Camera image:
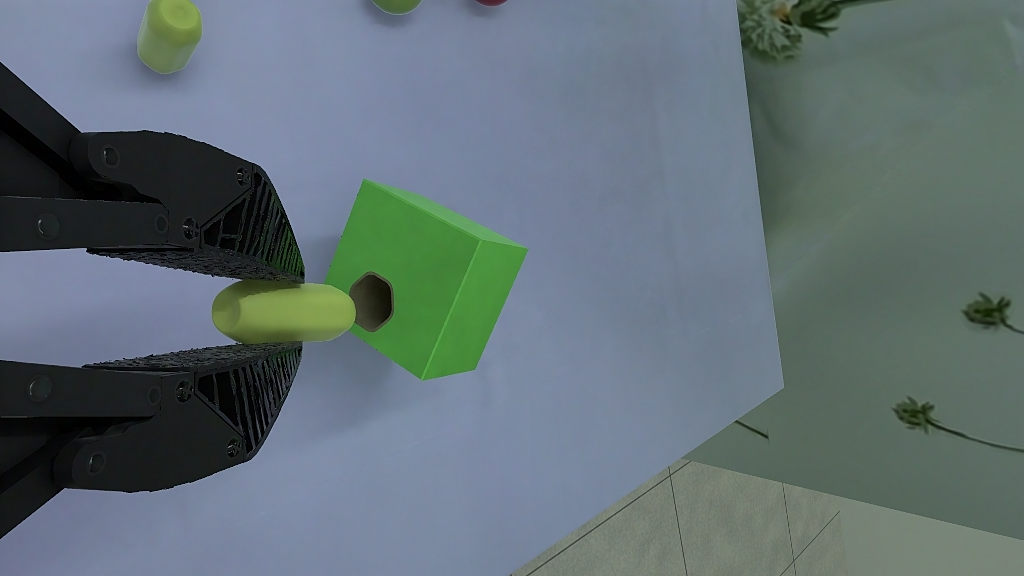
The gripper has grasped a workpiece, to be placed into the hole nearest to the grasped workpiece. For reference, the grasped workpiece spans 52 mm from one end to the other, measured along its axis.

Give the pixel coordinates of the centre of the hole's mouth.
(371, 301)
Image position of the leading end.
(342, 313)
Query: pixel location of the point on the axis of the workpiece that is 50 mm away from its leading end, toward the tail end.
(232, 311)
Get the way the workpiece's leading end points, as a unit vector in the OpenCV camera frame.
[0.40, 0.05, 0.92]
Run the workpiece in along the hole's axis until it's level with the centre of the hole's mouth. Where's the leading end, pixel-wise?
(384, 312)
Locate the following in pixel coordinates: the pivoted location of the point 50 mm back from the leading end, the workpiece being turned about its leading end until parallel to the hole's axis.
(226, 315)
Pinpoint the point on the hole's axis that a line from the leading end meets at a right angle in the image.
(327, 301)
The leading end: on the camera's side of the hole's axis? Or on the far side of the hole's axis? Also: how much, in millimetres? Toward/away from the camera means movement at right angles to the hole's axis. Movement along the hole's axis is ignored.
camera's side, 7.3 mm
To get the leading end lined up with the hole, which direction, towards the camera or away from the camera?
away
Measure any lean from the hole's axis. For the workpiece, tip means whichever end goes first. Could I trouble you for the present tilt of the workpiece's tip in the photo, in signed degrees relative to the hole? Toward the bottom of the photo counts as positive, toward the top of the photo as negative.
+1.5°
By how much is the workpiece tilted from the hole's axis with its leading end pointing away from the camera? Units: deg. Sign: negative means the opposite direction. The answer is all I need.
2.8
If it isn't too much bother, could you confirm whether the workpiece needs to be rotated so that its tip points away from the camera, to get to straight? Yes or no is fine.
No
